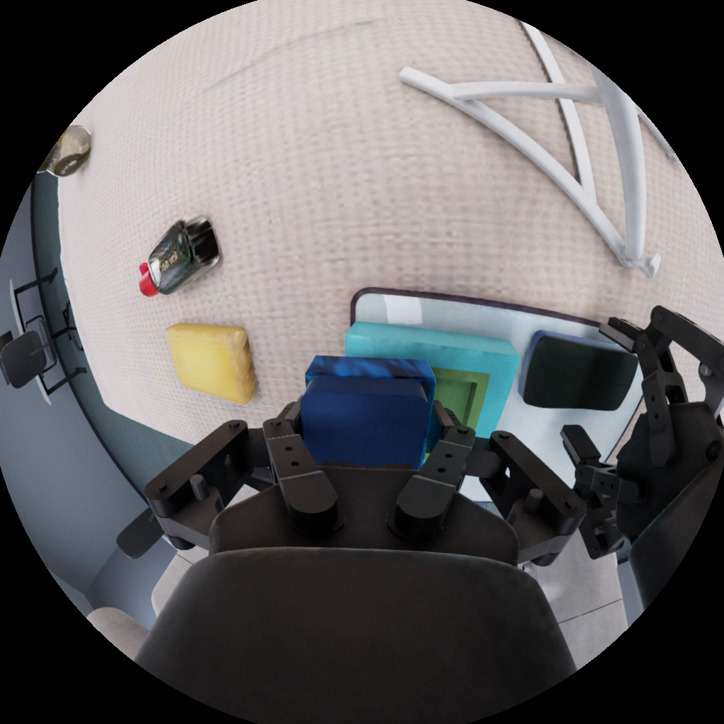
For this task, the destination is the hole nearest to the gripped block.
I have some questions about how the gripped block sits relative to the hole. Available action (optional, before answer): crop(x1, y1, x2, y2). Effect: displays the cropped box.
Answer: crop(230, 190, 550, 510)
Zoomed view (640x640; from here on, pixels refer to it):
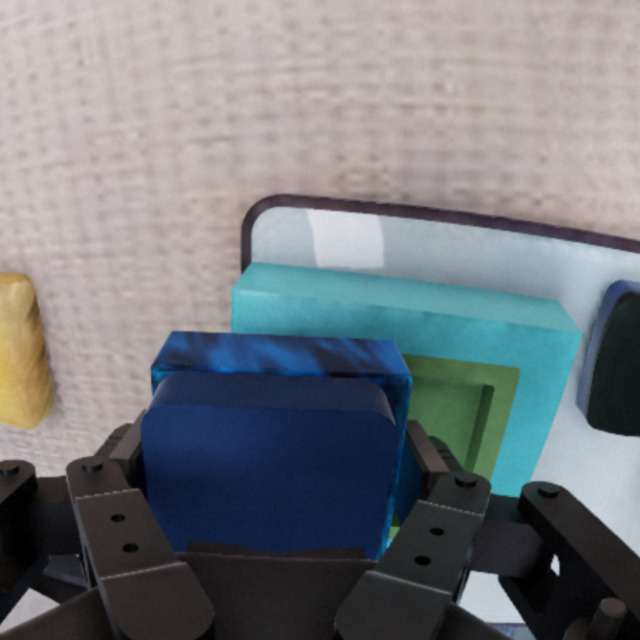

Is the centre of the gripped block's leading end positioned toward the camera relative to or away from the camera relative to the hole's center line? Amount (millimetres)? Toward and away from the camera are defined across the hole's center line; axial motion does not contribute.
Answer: Toward, 17.7 mm

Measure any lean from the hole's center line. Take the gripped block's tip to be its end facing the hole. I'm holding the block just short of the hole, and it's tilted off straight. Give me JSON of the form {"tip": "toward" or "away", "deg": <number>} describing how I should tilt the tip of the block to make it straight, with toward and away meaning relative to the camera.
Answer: {"tip": "toward", "deg": 5.5}

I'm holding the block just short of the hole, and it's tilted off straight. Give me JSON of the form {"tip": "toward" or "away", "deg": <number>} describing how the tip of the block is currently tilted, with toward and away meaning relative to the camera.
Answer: {"tip": "away", "deg": 5.5}

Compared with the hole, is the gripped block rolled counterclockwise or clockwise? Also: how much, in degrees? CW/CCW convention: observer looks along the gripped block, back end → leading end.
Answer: Counterclockwise, 0.4°

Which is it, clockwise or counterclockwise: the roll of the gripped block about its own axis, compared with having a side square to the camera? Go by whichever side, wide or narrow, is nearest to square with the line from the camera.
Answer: Clockwise

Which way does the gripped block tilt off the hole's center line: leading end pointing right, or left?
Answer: Left

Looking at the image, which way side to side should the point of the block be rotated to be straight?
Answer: Right
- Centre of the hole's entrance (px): (380, 457)
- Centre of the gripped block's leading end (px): (281, 432)
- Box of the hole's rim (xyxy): [277, 359, 502, 533]
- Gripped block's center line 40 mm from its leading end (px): (279, 517)
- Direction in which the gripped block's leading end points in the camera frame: [0.04, -0.38, 0.93]
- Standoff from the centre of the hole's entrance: 17.7 mm
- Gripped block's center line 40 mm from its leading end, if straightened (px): (252, 525)
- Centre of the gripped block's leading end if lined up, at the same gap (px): (379, 491)
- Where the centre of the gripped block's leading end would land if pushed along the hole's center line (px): (291, 401)
